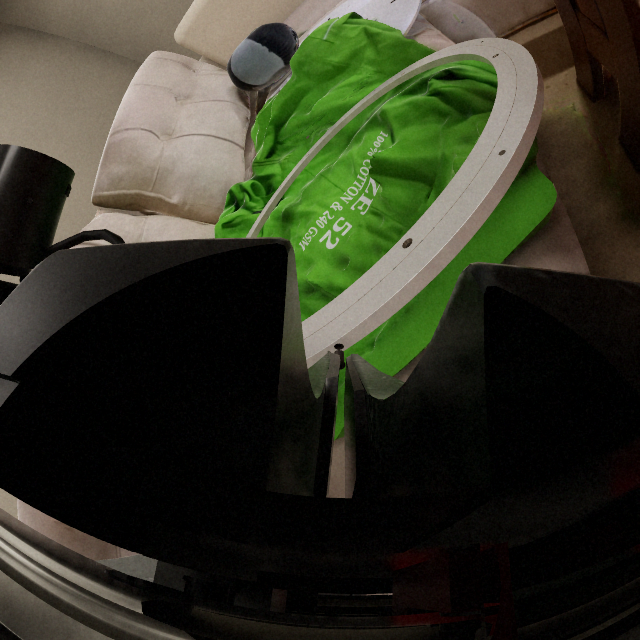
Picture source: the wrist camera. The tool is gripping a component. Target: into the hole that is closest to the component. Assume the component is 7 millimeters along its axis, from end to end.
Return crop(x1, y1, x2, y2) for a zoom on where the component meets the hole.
crop(300, 280, 400, 380)
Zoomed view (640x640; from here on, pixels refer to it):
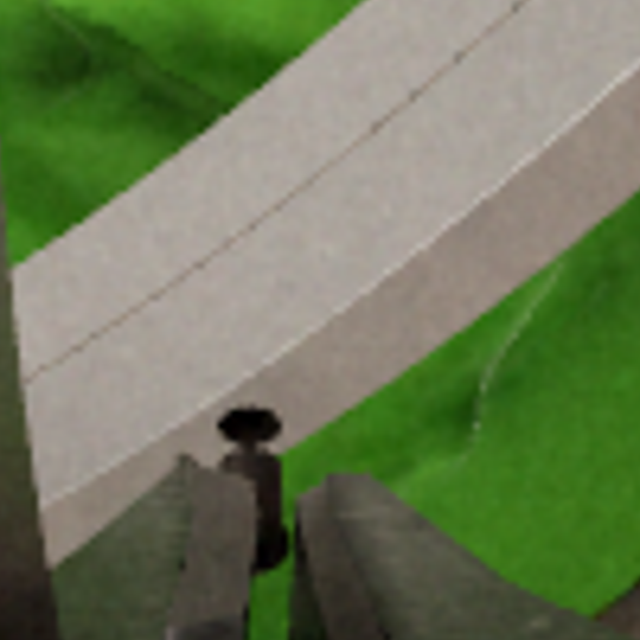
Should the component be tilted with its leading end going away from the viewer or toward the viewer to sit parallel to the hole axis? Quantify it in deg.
Unclear from this view: somewhere between 9° toward and 23° away. I'd look again from closer, or from another side.
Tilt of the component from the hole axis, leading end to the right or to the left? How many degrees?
Hard to tell from this view: somewhere between 21° left and 12° right. A closer look or another angle would help.
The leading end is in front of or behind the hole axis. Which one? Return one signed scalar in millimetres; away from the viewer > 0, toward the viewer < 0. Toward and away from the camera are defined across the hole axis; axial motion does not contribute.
-6.1
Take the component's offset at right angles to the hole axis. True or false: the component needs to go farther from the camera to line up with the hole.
True
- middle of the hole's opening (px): (250, 426)
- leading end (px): (249, 466)
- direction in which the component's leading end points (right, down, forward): [0.02, -0.75, 0.66]
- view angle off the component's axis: 54°
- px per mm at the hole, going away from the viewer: 9.1
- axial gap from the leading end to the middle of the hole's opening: 8.4 mm
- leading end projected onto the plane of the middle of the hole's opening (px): (247, 369)
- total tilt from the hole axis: 2°
